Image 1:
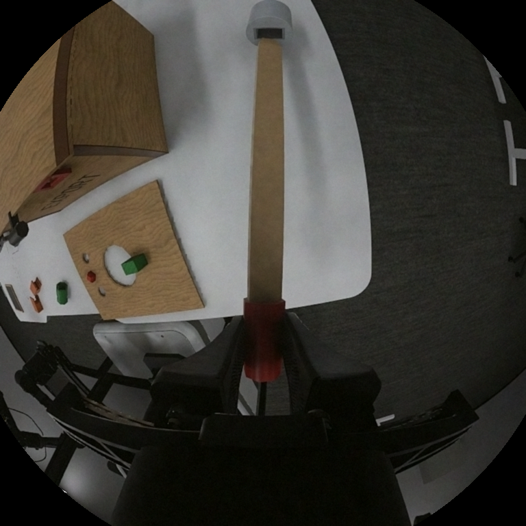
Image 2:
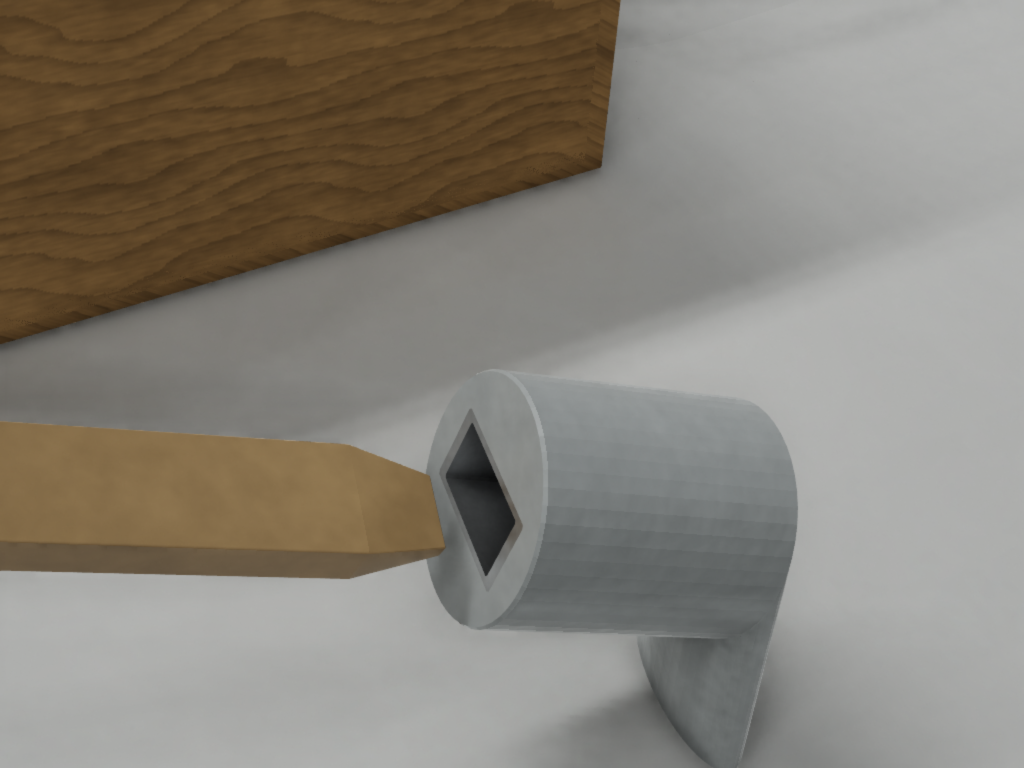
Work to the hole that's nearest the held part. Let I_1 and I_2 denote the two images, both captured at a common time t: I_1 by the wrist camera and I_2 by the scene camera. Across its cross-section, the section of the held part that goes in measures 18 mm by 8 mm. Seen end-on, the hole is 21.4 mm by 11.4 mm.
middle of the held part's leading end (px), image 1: [269, 39]
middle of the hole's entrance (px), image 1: [269, 33]
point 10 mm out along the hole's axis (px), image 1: [268, 38]
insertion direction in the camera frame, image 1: [0.05, -1.00, -0.06]
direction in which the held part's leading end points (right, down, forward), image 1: [0.02, -1.00, -0.07]
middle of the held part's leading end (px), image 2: [435, 514]
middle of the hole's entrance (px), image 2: [479, 498]
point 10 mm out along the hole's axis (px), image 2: [418, 493]
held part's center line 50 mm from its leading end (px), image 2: [100, 499]
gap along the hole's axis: 5.6 mm
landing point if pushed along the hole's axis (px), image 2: [469, 517]
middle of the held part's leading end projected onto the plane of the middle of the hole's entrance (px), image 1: [269, 36]

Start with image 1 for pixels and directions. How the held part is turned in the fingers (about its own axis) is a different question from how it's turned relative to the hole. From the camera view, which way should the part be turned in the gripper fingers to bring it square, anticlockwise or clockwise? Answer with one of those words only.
anticlockwise

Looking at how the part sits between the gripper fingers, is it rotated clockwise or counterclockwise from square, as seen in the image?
Clockwise

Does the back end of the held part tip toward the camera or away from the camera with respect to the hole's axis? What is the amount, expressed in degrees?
0°

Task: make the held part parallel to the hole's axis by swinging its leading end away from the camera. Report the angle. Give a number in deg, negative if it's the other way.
0

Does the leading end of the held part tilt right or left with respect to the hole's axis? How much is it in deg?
left, 1°

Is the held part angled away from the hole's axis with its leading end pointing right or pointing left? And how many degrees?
left, 1°

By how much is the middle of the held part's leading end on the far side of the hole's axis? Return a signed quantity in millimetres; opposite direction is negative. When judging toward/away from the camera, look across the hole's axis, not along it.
3.9

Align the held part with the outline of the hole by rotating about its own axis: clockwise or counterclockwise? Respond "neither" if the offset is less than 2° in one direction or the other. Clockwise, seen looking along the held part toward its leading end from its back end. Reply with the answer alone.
counterclockwise

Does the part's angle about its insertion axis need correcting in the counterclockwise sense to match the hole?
Yes.

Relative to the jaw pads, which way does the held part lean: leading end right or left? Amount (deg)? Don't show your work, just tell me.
0°

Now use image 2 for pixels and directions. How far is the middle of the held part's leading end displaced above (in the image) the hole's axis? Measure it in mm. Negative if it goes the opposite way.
-2.9

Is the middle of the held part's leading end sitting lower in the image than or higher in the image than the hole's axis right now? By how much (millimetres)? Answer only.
lower, 2.9 mm
